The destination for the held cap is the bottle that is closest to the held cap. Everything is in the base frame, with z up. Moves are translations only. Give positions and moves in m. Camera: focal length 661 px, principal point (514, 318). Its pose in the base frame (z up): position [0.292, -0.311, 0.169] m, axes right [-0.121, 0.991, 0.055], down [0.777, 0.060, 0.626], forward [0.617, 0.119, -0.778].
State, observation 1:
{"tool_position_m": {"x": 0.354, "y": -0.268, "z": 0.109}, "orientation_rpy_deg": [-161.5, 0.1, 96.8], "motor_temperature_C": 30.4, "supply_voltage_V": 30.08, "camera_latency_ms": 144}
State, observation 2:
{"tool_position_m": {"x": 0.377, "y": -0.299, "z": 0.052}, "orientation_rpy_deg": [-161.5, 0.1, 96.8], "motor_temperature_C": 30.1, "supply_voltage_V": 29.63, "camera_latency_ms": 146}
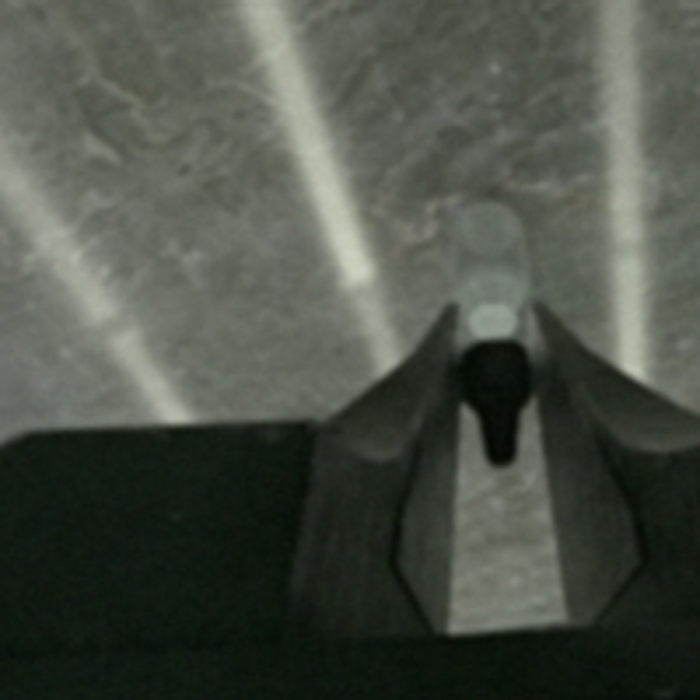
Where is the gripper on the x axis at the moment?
0.377 m

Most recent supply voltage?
29.63 V

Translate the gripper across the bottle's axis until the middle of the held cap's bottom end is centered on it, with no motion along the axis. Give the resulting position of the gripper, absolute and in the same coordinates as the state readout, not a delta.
{"x": 0.381, "y": -0.299, "z": 0.052}

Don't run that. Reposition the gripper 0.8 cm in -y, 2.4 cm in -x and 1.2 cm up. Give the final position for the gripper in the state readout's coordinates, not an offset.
{"x": 0.353, "y": -0.307, "z": 0.064}
